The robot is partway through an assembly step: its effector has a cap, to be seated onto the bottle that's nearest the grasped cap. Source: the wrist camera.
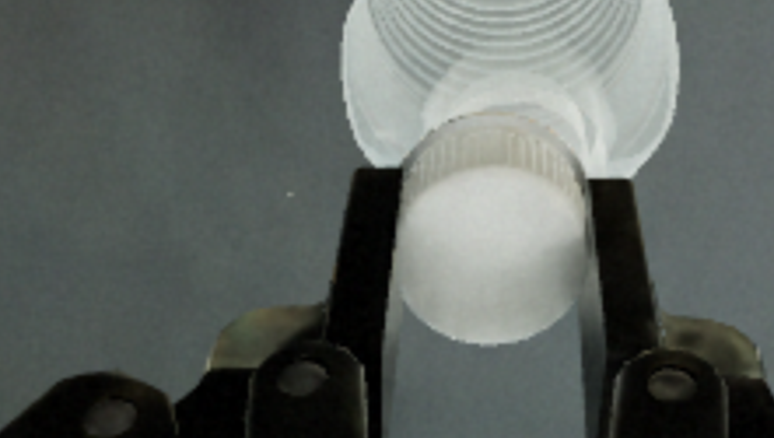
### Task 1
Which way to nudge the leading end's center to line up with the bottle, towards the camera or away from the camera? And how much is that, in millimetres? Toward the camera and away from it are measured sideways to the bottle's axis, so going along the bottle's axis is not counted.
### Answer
2 mm away

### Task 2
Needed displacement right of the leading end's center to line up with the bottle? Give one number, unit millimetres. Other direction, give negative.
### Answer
+3

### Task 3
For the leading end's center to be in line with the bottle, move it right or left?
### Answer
right

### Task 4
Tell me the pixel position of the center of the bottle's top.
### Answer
(515, 171)

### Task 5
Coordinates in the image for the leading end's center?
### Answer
(490, 201)

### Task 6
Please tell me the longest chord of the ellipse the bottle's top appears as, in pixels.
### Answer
151

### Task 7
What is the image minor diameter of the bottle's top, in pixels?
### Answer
138

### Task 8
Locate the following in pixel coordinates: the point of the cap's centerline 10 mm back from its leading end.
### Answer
(491, 236)

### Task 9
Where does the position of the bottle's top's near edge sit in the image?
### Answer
(514, 100)

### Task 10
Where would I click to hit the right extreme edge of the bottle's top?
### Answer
(590, 170)

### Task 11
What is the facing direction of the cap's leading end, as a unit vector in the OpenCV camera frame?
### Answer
[-0.09, -0.29, 0.95]

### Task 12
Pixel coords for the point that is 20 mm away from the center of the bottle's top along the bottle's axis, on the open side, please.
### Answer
(516, 232)

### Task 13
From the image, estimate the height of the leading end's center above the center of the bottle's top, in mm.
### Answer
15

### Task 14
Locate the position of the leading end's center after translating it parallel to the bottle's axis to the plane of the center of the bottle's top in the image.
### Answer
(491, 159)
